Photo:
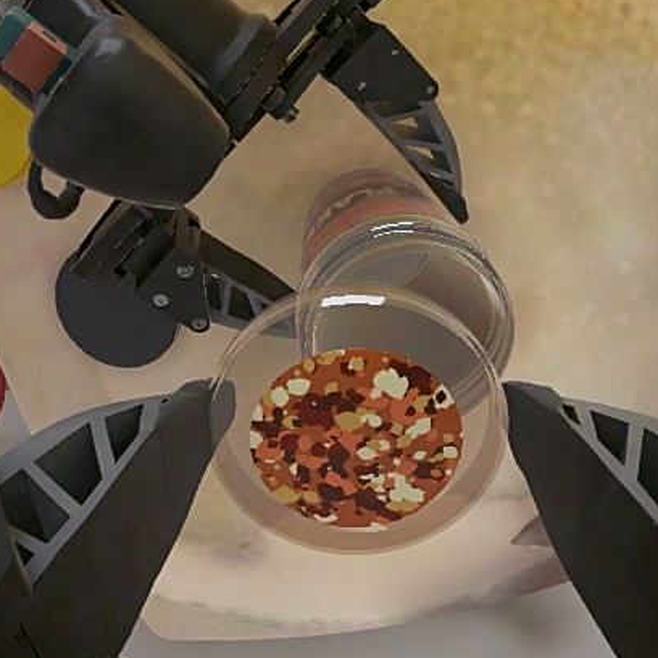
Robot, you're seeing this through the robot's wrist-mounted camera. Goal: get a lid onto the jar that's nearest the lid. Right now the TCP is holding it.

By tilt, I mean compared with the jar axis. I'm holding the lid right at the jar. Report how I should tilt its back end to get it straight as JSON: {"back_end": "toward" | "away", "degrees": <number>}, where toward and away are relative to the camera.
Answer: {"back_end": "away", "degrees": 7.5}
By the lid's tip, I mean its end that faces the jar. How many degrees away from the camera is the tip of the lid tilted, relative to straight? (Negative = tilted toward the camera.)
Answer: 7.5°
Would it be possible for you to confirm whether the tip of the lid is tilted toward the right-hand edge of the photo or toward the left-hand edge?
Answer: It is tilted toward the right-hand edge.
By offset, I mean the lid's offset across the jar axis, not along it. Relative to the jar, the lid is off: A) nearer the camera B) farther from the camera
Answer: B
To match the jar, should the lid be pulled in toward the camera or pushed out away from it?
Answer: Pulled in
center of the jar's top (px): (413, 349)
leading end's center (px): (355, 419)
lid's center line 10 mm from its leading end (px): (356, 441)
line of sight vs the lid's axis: 28.1°
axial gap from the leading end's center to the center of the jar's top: 24.9 mm
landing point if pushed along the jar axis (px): (349, 367)
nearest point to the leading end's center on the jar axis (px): (431, 398)
